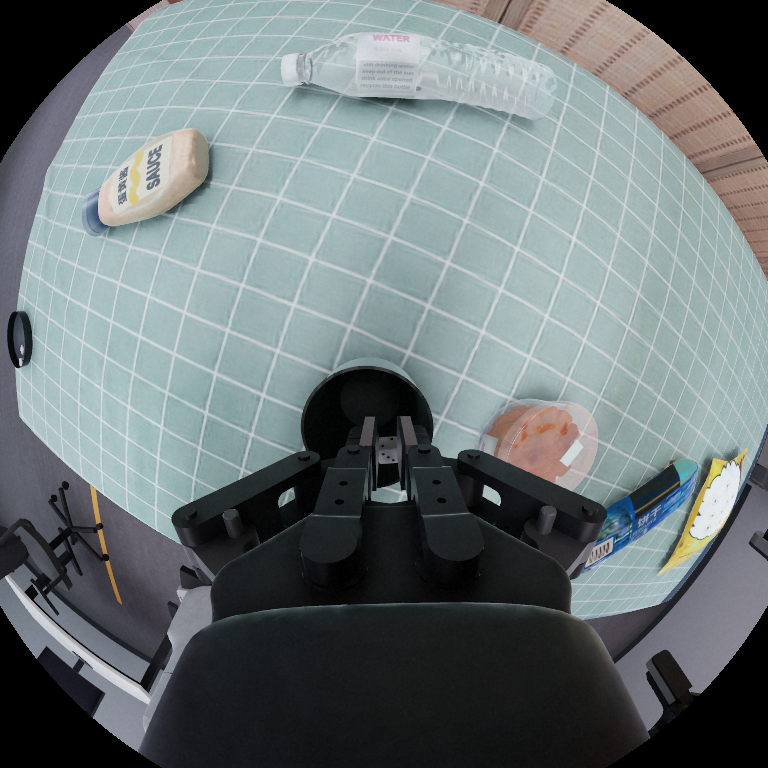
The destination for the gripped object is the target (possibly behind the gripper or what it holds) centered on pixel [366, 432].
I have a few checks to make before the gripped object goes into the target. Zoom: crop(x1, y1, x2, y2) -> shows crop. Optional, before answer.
crop(240, 310, 520, 590)
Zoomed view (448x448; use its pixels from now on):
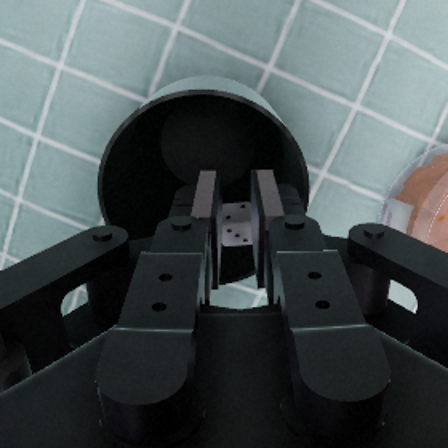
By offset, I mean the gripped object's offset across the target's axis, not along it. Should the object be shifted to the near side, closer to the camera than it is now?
Yes
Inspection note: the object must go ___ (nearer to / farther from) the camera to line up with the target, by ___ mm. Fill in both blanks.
Nearer to, 5 mm
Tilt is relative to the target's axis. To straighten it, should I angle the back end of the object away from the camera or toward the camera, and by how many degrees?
Toward the camera, 17 degrees
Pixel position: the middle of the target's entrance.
(202, 195)
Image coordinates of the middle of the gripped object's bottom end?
(236, 213)
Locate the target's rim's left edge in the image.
(102, 192)
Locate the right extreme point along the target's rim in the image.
(305, 196)
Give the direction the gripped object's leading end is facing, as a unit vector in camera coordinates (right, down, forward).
[-0.01, -0.51, 0.86]
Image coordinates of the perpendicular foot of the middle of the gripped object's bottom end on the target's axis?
(202, 200)
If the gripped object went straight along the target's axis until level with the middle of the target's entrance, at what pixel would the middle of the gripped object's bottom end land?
(236, 207)
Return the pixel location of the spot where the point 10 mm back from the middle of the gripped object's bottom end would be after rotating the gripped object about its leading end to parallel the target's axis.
(237, 225)
